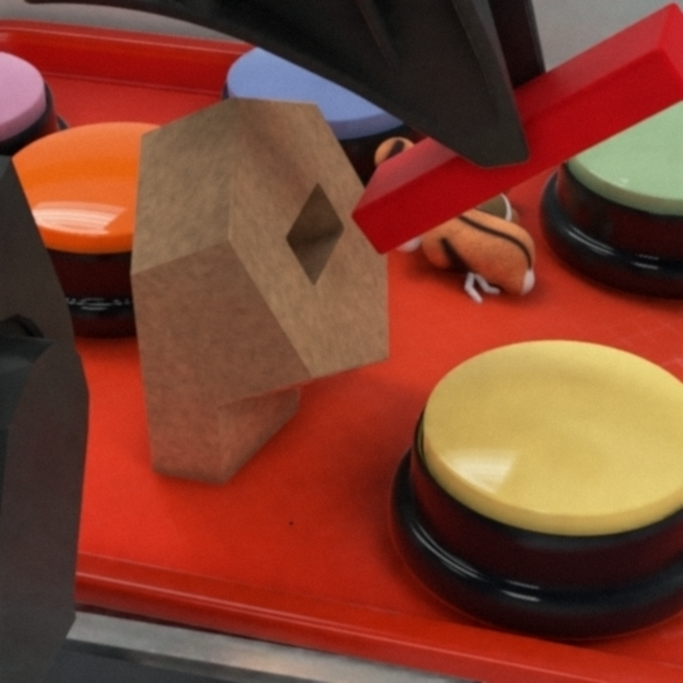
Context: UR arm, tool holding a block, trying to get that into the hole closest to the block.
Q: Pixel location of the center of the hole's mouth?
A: [316, 233]
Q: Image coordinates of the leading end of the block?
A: [378, 210]
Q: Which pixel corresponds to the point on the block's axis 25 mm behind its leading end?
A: [455, 169]
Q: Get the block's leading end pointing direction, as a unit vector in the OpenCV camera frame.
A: [-0.76, 0.37, 0.53]
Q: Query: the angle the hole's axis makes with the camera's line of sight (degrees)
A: 62
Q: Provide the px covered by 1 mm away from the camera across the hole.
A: 1.8
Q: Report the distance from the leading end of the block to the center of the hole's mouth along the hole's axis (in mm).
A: 19.5
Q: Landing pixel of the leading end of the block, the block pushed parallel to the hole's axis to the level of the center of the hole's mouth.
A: [315, 232]
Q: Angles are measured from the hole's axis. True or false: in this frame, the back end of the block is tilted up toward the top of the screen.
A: True
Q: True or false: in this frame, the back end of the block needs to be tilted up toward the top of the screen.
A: False
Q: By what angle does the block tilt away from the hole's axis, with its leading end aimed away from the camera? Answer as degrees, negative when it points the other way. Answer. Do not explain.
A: 3
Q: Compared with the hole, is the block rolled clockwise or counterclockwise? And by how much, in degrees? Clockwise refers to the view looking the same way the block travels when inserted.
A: 1° clockwise
